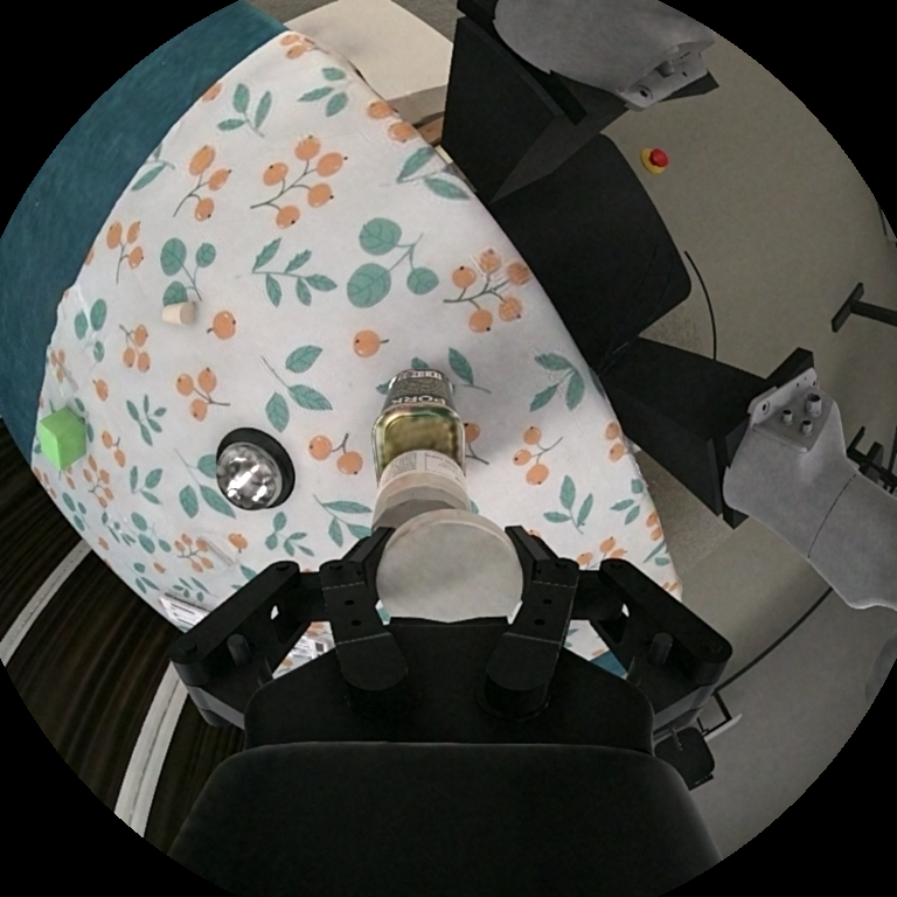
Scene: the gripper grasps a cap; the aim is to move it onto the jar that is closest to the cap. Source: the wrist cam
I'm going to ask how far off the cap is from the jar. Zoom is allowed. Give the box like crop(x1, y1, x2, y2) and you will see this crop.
crop(310, 430, 570, 690)
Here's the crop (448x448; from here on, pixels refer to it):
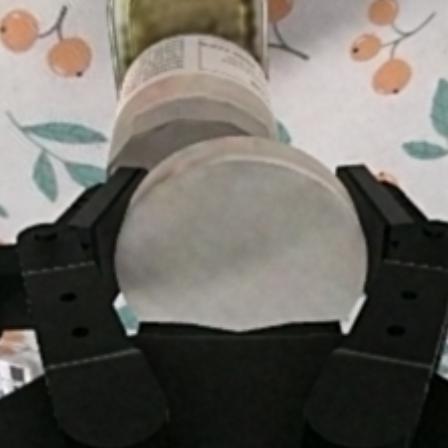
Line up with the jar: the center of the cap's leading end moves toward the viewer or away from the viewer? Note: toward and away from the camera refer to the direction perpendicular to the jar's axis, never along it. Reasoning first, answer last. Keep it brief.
Leading end at [241, 245], jar at [195, 194]
Gap along the axis ≈ 21.7 mm
Pushed straight on, it lands at [235, 186]
Its miss has a component of 6.4 px toward the viewer
Scale that way ≈ 2.88 px/mm
Offset = 6.4 / 2.88 = 2.2 mm
Answer: Away
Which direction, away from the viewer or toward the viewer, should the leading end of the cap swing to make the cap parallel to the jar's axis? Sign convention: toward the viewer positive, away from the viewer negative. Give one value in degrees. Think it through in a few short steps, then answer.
If it were straight, the cap would be seen about 46° from end-on
It's seen about 31° from end-on
Its rear end leans 46 - 31 = 15° toward the viewer, so its leading end points away from the viewer
Answer: 15
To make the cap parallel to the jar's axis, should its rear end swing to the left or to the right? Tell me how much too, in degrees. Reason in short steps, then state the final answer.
Leading end at [241, 245]
10 mm back along its center line: [241, 268]
If it were straight, that would be at [244, 277]
The difference has a component of 3.3 px to the left
At about 4.6 px/mm, that's 3.3 / 4.6 = 0.7 mm
Its rear end leans asin(0.7 / 10) = 4° that way, so its leading end points to the right
Answer: Right, 4 degrees
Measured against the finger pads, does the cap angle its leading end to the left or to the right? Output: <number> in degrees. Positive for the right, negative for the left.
0
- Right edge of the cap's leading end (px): [359, 240]
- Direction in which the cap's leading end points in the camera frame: [0.01, -0.17, 0.99]
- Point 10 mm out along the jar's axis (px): [195, 220]
